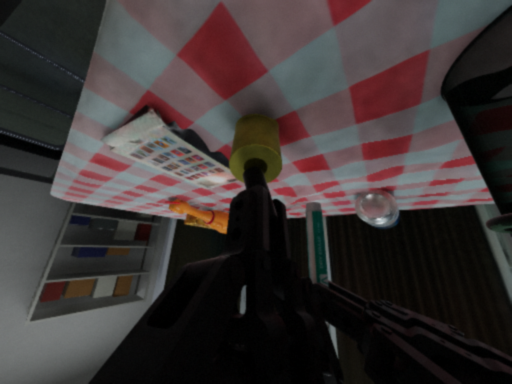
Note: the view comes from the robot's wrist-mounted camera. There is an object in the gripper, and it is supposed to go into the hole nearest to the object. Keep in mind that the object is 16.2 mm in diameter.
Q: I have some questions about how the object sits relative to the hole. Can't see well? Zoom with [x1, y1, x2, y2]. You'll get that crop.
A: [190, 120, 290, 220]
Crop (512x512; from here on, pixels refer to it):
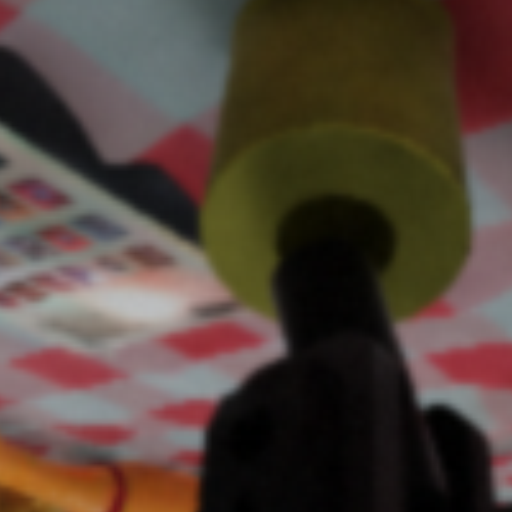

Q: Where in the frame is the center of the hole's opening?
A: (335, 243)

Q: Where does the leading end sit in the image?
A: (322, 279)

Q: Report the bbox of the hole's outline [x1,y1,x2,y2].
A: [274, 194, 396, 287]

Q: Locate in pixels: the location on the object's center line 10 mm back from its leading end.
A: (336, 325)

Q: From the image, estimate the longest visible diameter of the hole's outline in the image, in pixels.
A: 122

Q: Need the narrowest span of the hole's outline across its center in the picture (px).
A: 92

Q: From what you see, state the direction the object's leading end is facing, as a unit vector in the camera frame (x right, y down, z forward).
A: [-0.21, -0.72, 0.66]

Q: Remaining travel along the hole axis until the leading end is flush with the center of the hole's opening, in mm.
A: 7.1 mm

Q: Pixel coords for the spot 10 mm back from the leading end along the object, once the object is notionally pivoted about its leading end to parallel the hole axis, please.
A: (320, 328)

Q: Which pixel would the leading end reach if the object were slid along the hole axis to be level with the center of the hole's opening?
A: (324, 247)

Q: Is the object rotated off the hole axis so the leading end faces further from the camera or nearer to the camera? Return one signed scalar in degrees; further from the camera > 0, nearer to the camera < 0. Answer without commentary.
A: 3

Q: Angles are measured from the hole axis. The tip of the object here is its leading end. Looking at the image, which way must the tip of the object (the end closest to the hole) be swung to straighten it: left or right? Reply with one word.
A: right

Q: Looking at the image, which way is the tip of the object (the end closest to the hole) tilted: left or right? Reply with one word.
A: left

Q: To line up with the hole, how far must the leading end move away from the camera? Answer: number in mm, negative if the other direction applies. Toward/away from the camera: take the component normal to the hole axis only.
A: -0.8
